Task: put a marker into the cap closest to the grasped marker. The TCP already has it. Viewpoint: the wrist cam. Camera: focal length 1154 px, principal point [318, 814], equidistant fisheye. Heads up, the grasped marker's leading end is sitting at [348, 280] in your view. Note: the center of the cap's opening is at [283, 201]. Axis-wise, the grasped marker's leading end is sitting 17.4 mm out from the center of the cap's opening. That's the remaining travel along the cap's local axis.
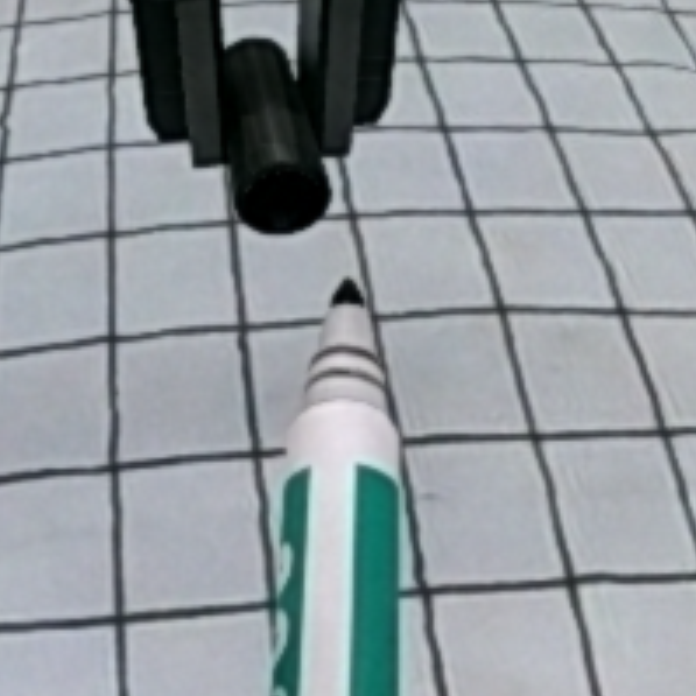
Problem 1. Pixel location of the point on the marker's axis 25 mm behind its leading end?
[344, 404]
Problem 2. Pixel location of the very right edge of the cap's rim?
[322, 192]
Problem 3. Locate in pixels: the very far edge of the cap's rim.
[290, 228]
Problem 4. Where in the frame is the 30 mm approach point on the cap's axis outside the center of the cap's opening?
[311, 326]
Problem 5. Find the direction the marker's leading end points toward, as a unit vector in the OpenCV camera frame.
[0.04, -0.96, 0.29]
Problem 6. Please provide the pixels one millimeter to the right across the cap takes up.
6.2
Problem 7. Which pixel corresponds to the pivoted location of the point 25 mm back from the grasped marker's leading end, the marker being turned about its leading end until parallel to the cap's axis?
[377, 396]
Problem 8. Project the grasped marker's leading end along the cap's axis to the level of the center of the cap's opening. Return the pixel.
[330, 212]
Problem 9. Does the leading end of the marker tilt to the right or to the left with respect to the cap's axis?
Right
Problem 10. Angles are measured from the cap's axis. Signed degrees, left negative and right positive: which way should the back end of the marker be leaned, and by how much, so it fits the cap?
+11°
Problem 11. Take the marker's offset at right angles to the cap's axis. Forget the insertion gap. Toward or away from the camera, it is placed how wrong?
Too far away from the camera
